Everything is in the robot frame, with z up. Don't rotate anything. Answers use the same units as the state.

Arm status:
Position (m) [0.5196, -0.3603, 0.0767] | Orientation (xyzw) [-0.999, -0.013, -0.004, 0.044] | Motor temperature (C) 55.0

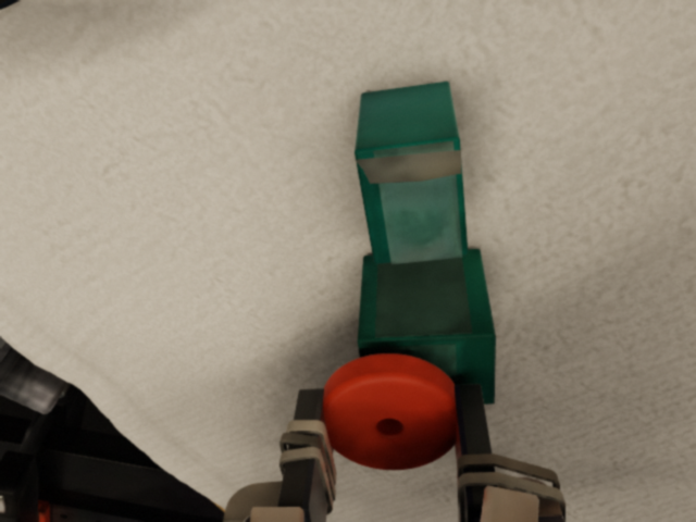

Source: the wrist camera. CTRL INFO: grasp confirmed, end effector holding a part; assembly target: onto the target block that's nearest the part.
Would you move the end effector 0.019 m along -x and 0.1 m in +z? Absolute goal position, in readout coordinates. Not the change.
[0.5006, -0.3603, 0.1767]
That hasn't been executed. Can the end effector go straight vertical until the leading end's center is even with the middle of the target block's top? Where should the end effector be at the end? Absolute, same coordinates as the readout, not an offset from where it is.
[0.5196, -0.3603, 0.0722]
